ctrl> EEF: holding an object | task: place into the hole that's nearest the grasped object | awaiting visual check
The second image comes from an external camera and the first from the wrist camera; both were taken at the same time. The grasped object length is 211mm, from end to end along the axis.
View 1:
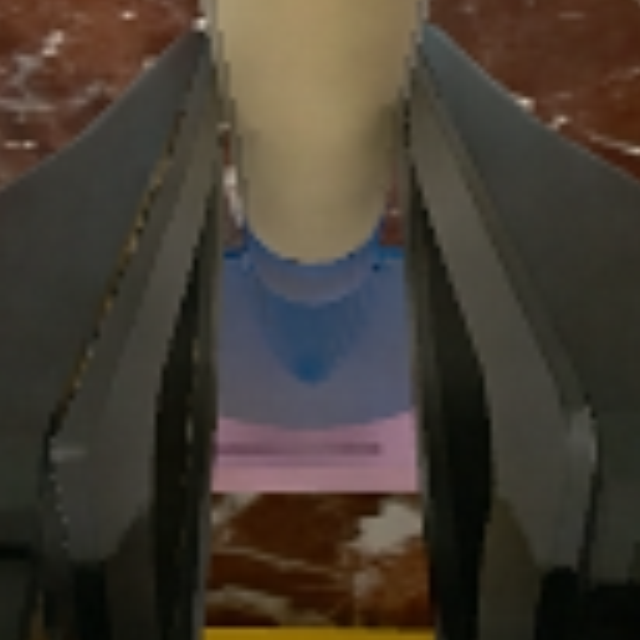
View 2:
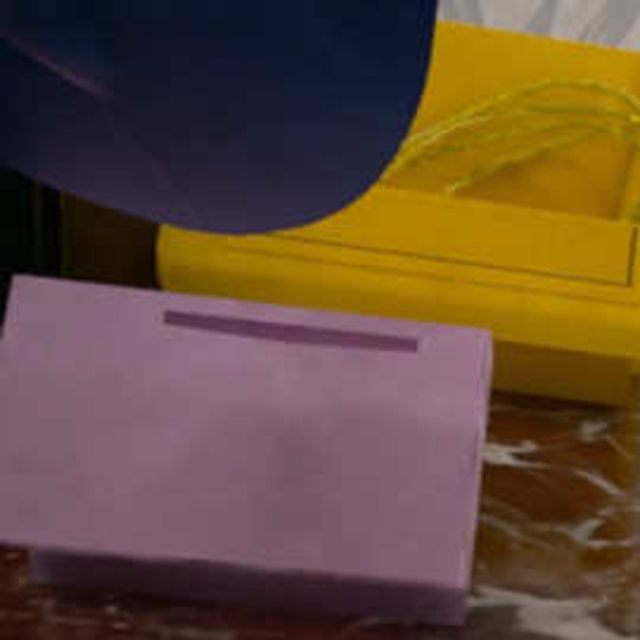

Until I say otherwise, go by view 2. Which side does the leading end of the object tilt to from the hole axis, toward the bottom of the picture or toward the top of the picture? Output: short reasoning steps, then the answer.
Leading end at [212, 229]
30 mm back along its center line: [101, 86]
If it were straight, that would be at [104, 99]
The difference has a component of 13.6 px toward the top of the picture
At about 11.23 px/mm, that's 13.6 / 11.23 = 1.2 mm
Its rear end leans asin(1.2 / 30) = 2° that way, so its leading end points toward the bottom of the picture
Final answer: Down
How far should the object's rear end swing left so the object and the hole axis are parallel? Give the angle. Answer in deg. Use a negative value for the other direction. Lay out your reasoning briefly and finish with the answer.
Leading end at [212, 229]
30 mm back along its center line: [101, 86]
If it were straight, that would be at [104, 99]
The difference has a component of 4.8 px left
At about 12.46 px/mm, that's 4.8 / 12.46 = 0.4 mm
Its rear end leans asin(0.4 / 30) = 1° that way, so its leading end points right
Final answer: -1
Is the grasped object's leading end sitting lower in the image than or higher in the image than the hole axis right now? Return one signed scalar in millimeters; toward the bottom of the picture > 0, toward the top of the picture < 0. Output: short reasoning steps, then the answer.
Leading end at [212, 229], hole at [291, 334]
Gap along the axis ≈ 29.8 mm
Pushed straight in, it lands at [274, 304]
Its miss has a component of 28.9 px toward the top of the picture
Scale that way ≈ 6.75 px/mm
Offset = 28.9 / 6.75 = 4.3 mm
Final answer: -4.3
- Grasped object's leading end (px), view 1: [309, 426]
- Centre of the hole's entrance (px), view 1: [296, 447]
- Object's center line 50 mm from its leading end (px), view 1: [310, 347]
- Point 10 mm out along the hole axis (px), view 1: [295, 433]
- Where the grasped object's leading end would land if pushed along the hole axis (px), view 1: [311, 468]
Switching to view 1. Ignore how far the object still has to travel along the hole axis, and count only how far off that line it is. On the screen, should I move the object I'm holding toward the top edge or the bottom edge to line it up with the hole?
top
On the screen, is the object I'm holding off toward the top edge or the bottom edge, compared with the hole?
bottom
